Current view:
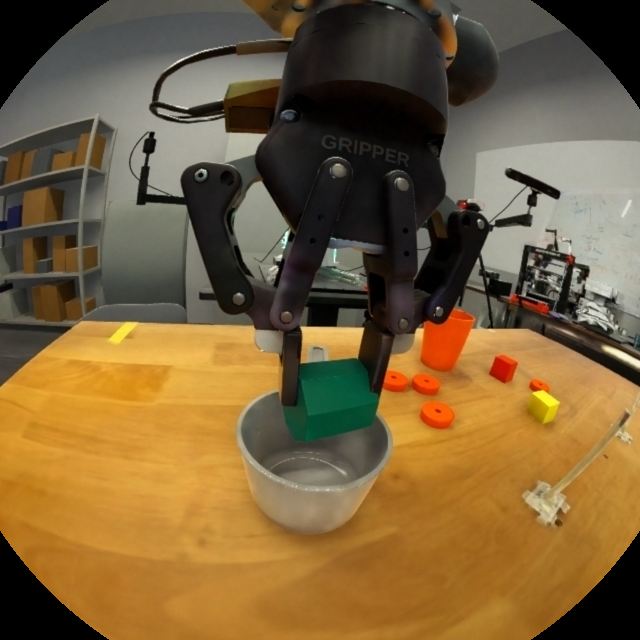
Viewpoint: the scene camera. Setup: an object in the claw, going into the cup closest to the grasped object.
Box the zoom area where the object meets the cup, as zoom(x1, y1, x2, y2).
zoom(210, 280, 510, 580)
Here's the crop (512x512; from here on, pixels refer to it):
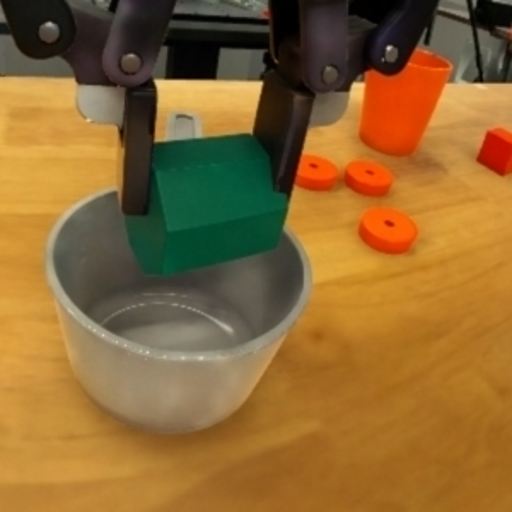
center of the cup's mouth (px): (180, 251)
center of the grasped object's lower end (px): (191, 249)
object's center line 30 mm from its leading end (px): (203, 171)
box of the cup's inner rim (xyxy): [53, 185, 303, 350]
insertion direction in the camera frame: [-0.12, 0.95, 0.30]
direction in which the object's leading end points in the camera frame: [-0.12, 0.95, 0.31]
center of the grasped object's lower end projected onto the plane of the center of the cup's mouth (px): (191, 252)
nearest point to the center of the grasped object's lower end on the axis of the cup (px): (181, 249)

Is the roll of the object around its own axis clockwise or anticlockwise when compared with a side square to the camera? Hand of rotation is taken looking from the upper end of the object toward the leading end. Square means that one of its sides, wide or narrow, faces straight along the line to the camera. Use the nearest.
anticlockwise

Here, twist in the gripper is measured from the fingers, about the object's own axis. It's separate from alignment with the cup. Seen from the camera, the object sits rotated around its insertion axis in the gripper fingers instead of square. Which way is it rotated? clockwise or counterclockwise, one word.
counterclockwise

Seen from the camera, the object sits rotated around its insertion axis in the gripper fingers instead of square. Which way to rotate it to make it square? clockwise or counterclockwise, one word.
clockwise
